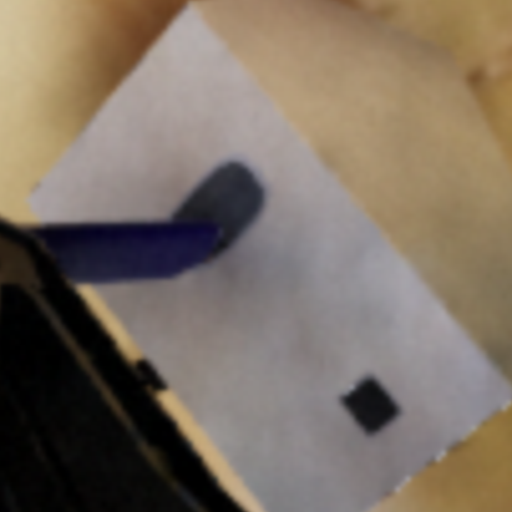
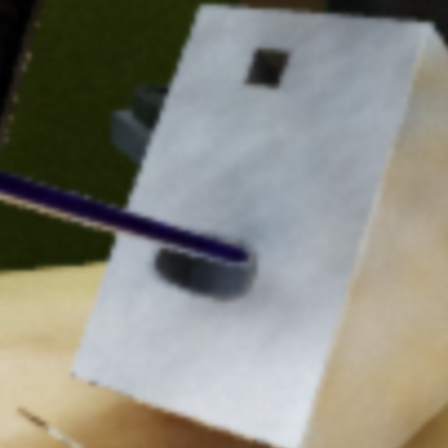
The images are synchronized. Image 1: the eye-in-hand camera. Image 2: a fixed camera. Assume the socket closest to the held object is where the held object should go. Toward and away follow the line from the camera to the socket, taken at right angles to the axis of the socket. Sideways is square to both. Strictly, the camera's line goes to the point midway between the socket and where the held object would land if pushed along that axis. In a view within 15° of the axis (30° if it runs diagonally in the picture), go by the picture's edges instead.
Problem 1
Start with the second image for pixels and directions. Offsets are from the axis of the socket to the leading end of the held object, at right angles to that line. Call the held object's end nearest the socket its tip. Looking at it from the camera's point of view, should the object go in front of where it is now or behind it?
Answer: behind
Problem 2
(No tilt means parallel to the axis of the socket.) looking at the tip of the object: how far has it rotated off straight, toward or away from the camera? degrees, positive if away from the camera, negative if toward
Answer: -7°
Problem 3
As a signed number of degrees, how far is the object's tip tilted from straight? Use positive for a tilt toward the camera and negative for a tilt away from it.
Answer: +7°
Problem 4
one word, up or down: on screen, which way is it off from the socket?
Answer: up
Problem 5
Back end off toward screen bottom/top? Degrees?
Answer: Toward screen bottom, 9°
